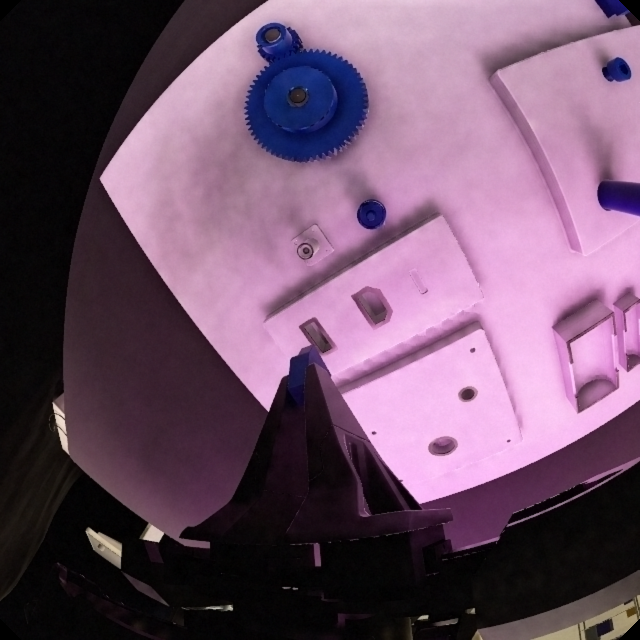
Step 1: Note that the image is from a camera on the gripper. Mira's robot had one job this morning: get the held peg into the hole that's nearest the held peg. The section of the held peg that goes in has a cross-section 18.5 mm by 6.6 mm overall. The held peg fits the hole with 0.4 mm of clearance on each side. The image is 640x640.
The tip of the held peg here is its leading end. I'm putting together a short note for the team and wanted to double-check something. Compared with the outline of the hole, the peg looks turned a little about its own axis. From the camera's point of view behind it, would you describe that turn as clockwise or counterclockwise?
Clockwise
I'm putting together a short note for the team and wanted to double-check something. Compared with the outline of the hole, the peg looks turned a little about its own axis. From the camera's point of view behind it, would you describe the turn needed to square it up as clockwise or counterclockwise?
Counterclockwise
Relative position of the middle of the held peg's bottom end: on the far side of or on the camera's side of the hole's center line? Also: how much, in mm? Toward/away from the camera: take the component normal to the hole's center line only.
6.3 mm to the camera's side
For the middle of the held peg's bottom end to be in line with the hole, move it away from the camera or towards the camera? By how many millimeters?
6.3 mm away
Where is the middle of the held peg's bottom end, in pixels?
[316, 362]
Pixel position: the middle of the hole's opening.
[318, 337]
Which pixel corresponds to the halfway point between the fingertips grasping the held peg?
[304, 375]
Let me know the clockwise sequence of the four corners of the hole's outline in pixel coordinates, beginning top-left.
[303, 327], [314, 321], [333, 348], [322, 353]
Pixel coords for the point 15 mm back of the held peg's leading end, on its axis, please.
[309, 380]
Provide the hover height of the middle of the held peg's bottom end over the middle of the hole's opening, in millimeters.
32.2
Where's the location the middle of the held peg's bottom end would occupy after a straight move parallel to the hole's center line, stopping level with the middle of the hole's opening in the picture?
[328, 331]
